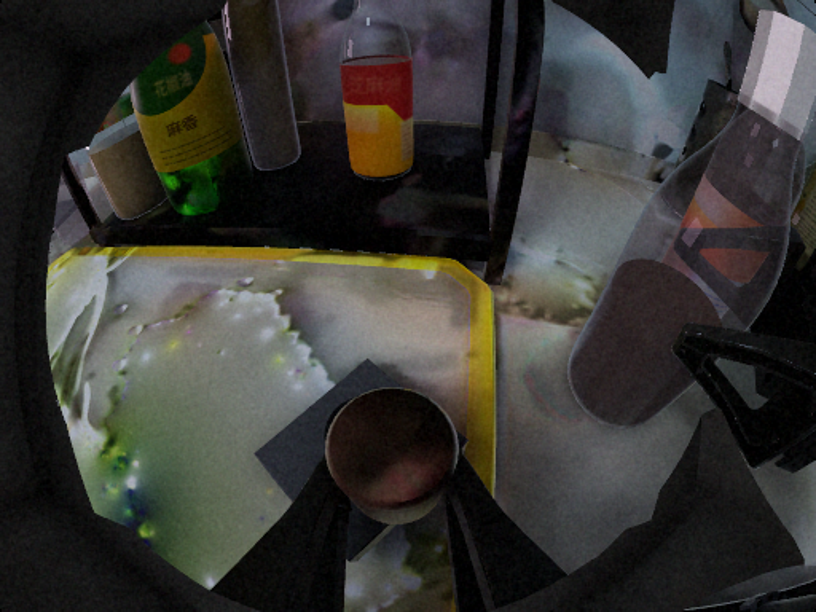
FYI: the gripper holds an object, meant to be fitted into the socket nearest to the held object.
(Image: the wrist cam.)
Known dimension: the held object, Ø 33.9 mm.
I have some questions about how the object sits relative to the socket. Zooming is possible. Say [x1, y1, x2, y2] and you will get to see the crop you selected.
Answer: [240, 312, 540, 612]
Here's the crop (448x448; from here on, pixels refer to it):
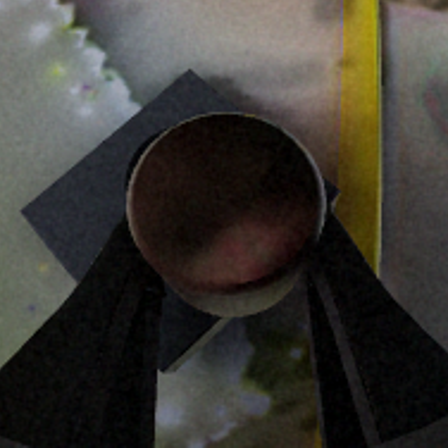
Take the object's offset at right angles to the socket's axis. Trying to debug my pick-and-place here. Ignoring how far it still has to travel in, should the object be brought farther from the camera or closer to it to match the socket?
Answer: Farther
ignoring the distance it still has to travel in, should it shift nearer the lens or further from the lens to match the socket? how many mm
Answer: further from the lens, 22 mm
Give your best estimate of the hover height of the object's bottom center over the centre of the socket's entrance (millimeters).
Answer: 7
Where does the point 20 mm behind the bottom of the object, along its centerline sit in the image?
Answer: (228, 224)
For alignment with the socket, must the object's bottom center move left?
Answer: yes
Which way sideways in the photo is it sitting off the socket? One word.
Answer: right
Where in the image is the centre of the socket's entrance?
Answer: (189, 181)
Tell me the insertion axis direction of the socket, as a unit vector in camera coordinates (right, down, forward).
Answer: [0.01, 0.66, 0.75]
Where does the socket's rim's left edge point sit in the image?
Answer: (125, 197)
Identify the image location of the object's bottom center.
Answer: (232, 246)
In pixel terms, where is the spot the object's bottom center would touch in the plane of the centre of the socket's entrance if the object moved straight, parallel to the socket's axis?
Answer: (233, 253)
